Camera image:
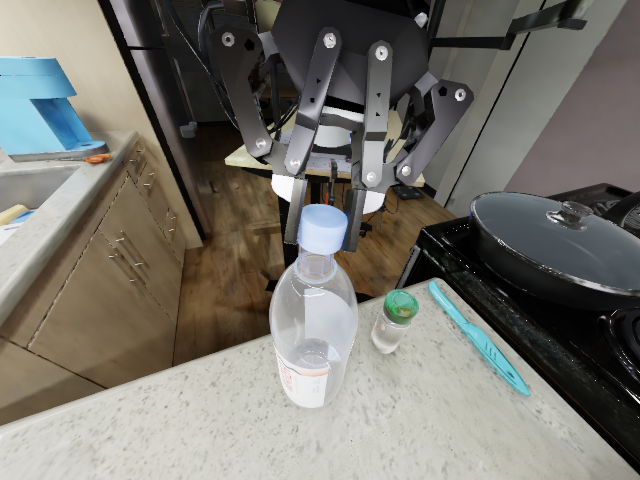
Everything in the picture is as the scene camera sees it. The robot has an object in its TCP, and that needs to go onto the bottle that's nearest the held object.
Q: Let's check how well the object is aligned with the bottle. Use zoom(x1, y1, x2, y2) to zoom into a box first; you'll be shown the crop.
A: zoom(270, 200, 370, 300)
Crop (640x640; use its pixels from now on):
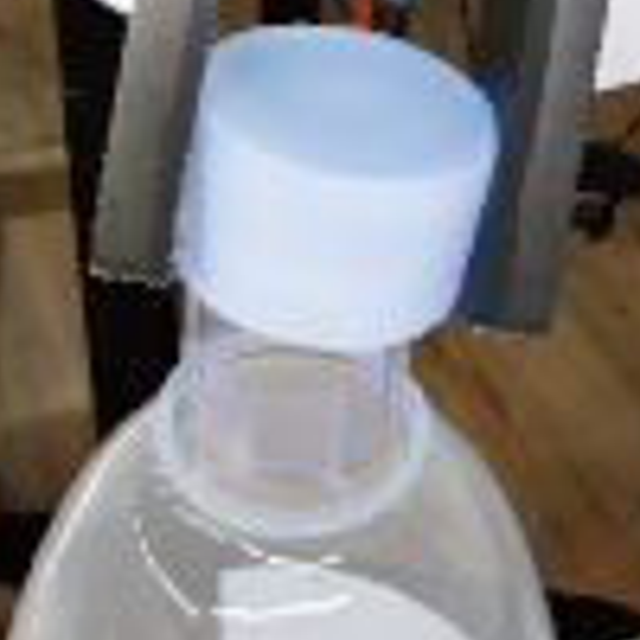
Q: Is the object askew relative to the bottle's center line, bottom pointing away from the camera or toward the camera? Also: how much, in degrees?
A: Toward, 5°
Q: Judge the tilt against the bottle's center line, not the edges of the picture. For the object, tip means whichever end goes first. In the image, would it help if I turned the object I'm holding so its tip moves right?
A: Yes
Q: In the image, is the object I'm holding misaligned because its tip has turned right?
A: No
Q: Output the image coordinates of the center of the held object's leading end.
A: (315,253)
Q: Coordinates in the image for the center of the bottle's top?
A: (296,307)
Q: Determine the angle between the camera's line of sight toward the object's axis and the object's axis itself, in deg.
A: 54°
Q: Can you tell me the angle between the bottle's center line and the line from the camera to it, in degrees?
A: 47°
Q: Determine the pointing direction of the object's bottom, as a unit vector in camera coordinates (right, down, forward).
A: [-0.17, 0.79, 0.58]
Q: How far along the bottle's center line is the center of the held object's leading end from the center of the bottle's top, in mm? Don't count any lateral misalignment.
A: 5.9 mm
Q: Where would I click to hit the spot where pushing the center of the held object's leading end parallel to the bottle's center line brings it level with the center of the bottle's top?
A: (313,295)
